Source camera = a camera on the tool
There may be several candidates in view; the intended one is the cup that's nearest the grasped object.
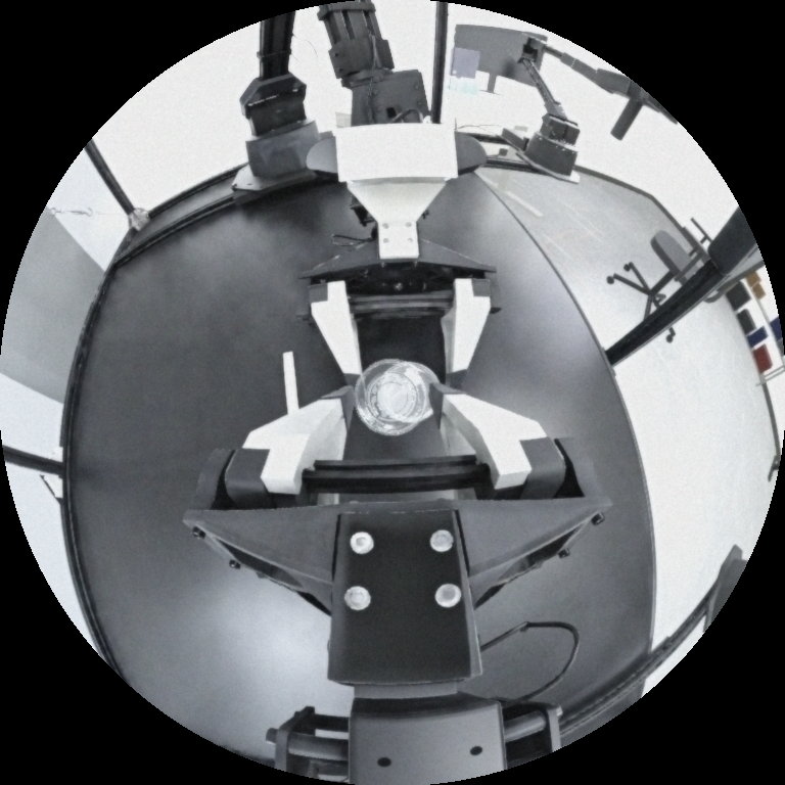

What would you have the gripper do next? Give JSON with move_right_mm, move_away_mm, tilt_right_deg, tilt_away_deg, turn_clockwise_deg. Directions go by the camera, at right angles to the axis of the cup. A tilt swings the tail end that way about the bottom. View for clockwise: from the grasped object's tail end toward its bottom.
{"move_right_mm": 11.5, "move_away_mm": 10.0, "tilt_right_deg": -2, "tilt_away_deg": 21, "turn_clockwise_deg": 0}
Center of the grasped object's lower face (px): x=391, y=397
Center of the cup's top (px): x=409, y=390
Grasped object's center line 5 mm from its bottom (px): x=391, y=397
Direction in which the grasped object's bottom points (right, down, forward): [0.00, -0.03, 1.00]
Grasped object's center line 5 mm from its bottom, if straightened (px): x=391, y=394
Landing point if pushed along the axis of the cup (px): x=391, y=403
